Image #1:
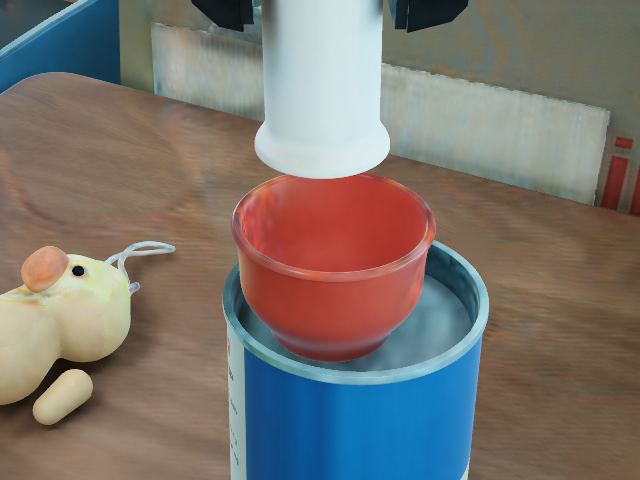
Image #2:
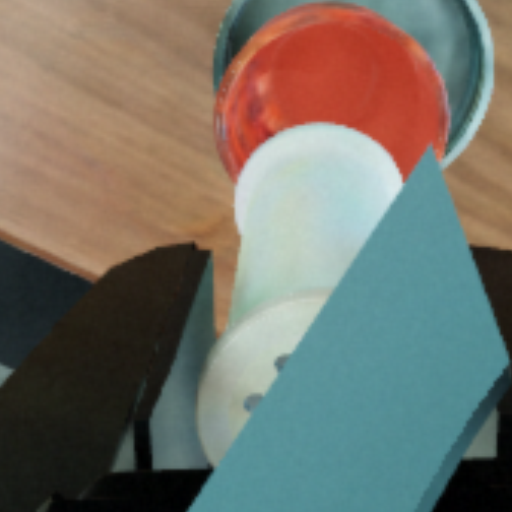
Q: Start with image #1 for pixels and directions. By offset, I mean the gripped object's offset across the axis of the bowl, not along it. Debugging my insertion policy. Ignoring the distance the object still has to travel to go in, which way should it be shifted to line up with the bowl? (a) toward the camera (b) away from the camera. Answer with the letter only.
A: b
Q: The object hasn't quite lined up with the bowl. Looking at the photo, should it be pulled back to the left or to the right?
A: It should be pulled back to the right.
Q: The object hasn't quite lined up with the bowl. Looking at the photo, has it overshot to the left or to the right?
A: It has overshot to the left.
